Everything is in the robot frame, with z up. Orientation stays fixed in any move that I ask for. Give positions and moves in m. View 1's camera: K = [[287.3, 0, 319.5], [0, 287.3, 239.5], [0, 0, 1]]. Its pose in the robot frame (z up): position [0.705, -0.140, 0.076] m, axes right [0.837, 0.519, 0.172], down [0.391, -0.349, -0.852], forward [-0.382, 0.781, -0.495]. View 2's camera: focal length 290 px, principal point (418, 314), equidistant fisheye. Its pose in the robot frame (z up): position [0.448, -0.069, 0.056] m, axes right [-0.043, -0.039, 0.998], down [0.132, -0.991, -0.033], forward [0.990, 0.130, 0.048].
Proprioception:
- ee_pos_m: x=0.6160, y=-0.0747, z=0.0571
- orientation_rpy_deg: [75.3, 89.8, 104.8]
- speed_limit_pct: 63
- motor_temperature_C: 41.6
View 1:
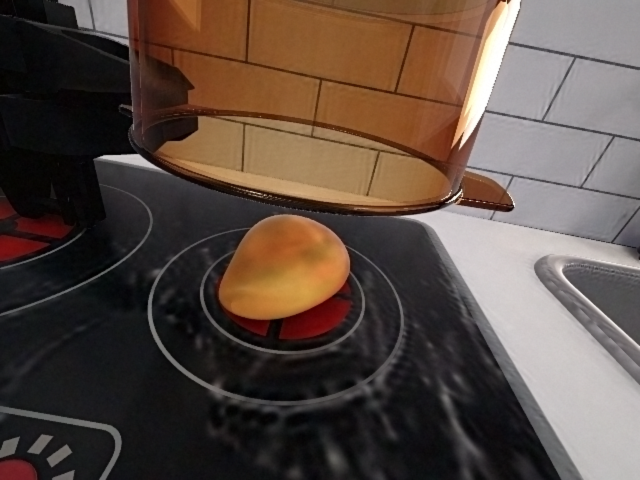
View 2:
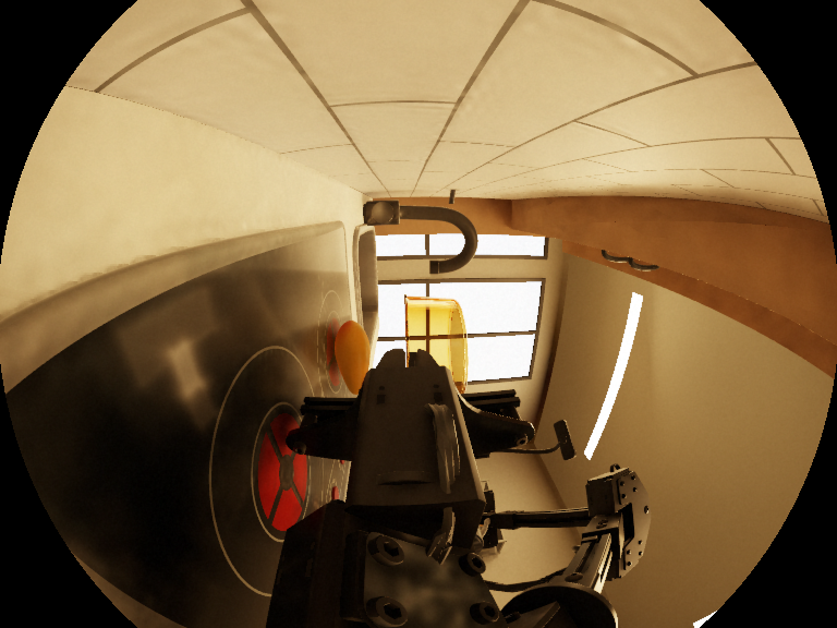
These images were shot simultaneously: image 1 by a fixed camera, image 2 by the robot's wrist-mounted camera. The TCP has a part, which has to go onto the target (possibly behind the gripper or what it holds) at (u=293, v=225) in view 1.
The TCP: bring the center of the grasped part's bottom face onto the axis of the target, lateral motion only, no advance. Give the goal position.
x=0.6142, y=-0.0730, z=0.0571
